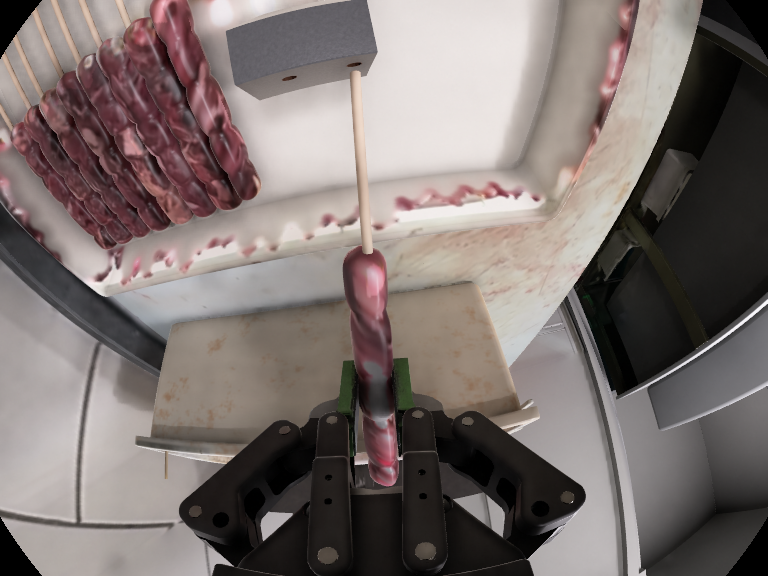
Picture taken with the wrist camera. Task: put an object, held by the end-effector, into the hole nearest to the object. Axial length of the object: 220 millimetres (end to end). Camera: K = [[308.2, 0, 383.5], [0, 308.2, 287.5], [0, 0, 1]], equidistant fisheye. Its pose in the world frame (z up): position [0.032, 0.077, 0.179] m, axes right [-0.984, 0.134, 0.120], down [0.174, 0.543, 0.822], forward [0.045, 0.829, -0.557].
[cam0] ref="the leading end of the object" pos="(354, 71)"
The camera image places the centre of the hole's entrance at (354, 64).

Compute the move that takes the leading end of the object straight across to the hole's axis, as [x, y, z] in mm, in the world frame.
[-0.3, 0.1, -0.1]

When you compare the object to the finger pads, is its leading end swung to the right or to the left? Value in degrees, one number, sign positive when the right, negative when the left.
-1

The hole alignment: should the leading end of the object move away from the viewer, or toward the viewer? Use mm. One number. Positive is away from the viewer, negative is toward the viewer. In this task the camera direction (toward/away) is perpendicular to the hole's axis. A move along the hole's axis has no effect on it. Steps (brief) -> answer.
Leading end at (354, 71), hole at (354, 64)
Gap along the axis ≈ 3.1 mm
Pushed straight in, it lands at (353, 64)
Its miss has a component of 0.1 px toward the viewer
Scale that way ≈ 0.62 px/mm
Offset = 0.1 / 0.62 = 0.2 mm
Answer: 0.2

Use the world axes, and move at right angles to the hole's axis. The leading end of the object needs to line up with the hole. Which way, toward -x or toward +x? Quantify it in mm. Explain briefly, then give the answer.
Move to the right ≈ 0.3 mm, along [-1.00, 0.00, -0.01]
Move away from the viewer ≈ 0.1 mm, along [0.01, 0.49, -0.87]
x: 0.3 × -1.0 + 0.1 × 0.01 = -0.3 mm
Answer: -x, 0.3 mm

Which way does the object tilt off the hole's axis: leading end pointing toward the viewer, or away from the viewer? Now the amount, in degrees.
Away, 8 degrees

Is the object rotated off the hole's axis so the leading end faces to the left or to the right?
Right

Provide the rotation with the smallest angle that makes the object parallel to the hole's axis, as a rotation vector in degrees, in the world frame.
[-8, -3, 6]
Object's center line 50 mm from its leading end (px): (363, 196)
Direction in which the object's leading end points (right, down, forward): [-0.06, -0.94, -0.33]
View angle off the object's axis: 69 degrees
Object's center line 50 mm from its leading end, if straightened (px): (378, 192)
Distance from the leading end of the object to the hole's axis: 0.3 mm
